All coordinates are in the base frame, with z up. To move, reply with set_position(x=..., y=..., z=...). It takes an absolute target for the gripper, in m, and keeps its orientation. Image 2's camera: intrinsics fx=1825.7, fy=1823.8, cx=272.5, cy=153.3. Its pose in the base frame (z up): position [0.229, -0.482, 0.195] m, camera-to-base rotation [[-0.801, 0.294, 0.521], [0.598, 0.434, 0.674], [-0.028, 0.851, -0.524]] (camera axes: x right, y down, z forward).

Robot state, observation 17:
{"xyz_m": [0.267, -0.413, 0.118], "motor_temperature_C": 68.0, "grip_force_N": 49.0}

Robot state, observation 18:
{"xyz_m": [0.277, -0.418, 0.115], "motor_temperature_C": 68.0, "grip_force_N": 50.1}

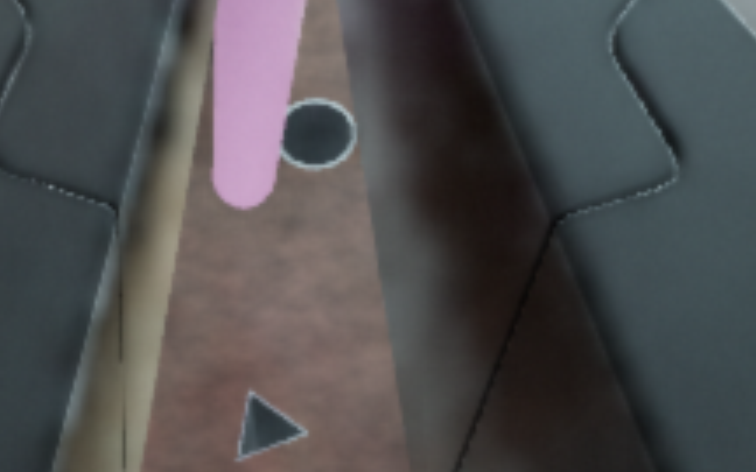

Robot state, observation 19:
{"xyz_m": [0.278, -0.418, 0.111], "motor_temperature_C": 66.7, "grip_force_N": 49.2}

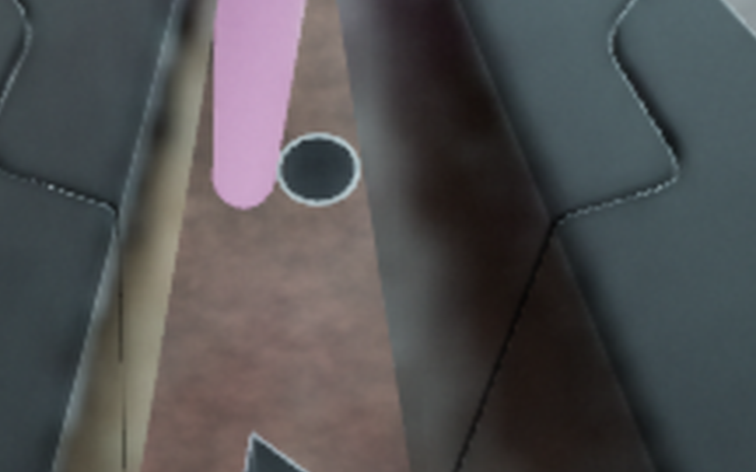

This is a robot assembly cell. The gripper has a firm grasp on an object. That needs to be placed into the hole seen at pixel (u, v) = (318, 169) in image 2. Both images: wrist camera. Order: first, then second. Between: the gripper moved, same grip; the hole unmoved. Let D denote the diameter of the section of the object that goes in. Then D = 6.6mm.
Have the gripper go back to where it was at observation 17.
set_position(x=0.267, y=-0.413, z=0.118)

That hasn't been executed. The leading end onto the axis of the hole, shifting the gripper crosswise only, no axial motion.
set_position(x=0.273, y=-0.415, z=0.102)

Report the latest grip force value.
49.2 N
